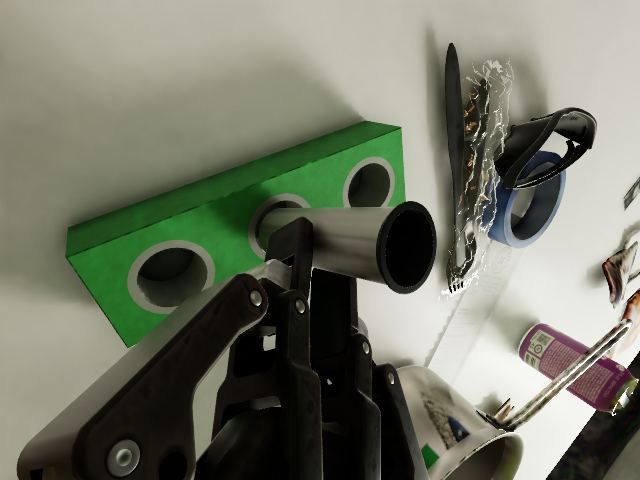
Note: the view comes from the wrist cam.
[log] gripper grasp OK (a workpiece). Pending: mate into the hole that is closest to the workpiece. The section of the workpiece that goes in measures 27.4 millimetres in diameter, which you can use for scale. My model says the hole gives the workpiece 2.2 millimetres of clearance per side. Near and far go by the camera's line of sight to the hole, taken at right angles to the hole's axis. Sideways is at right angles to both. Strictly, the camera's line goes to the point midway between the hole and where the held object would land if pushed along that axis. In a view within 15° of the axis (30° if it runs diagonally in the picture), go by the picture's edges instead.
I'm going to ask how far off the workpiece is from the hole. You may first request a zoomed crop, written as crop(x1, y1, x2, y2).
crop(220, 180, 470, 430)
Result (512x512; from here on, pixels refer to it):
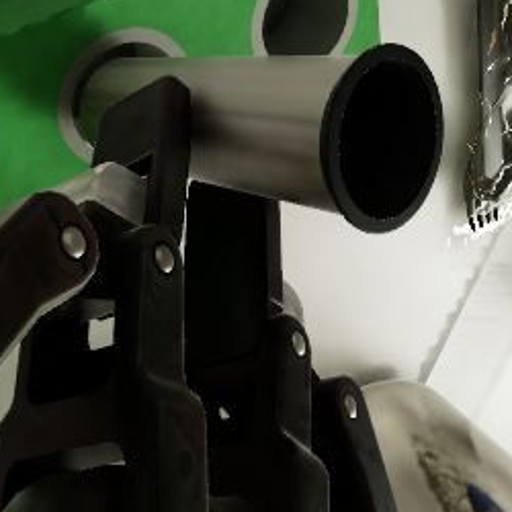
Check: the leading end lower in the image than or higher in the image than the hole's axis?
Lower
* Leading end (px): (124, 109)
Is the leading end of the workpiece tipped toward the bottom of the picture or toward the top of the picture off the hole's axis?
Down
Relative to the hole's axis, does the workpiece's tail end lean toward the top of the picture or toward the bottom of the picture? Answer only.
Up
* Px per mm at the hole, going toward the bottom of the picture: 3.8
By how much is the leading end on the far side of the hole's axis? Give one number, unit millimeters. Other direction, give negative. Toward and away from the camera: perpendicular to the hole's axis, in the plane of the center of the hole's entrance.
-2.1
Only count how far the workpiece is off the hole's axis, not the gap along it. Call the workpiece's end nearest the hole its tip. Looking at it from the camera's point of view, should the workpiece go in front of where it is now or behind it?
behind
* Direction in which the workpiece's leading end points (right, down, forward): [-0.64, -0.08, 0.76]
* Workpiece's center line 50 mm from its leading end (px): (260, 125)
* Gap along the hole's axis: 4.2 mm
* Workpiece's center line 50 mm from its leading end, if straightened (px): (230, 197)
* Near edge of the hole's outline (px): (87, 66)
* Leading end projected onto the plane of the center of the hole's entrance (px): (117, 103)
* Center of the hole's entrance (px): (128, 100)
